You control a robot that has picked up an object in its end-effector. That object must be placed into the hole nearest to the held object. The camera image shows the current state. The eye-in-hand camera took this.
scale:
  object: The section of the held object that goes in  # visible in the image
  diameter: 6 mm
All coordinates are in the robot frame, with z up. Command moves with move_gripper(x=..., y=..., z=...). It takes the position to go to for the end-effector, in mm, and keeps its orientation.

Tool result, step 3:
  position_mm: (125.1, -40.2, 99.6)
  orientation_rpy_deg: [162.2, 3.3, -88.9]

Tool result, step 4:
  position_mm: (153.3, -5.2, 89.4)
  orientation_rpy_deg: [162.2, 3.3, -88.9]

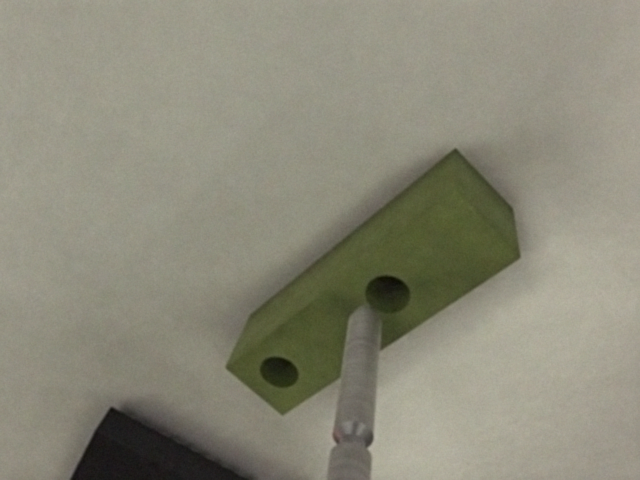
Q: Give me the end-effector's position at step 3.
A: (125.1, -40.2, 99.6)
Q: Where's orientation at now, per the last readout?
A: [162.2, 3.3, -88.9]
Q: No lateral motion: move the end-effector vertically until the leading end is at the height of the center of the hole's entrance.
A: move_gripper(x=153.3, y=-5.2, z=82.7)
